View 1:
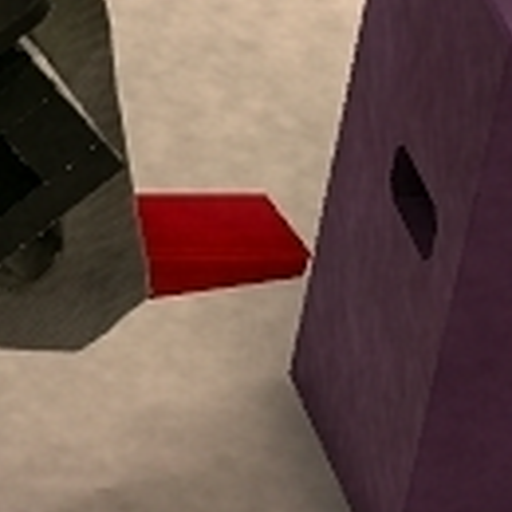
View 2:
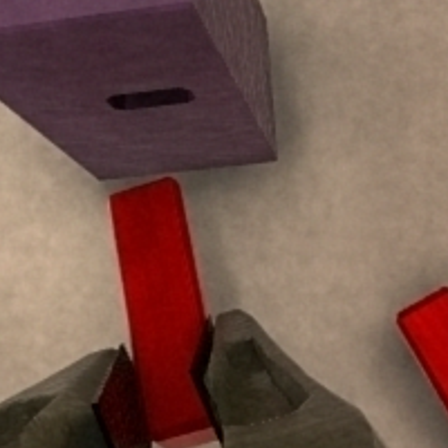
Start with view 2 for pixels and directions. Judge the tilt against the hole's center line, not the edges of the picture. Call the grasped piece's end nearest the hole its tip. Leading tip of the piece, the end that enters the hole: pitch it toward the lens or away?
Toward the lens
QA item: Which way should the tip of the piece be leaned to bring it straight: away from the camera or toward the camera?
The tip should be leaned 14° toward the camera.
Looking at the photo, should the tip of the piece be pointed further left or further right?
It should be pointed further right.
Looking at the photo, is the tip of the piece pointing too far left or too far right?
It's pointing too far left.
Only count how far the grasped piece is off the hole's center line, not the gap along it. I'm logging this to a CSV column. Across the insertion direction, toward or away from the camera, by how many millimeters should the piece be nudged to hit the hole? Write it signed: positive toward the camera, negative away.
7.0
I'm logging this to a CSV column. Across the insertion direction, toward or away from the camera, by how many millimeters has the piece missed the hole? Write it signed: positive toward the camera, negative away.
-7.0
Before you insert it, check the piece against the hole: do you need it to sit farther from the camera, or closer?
Closer
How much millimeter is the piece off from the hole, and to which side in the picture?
2.0 mm to the left
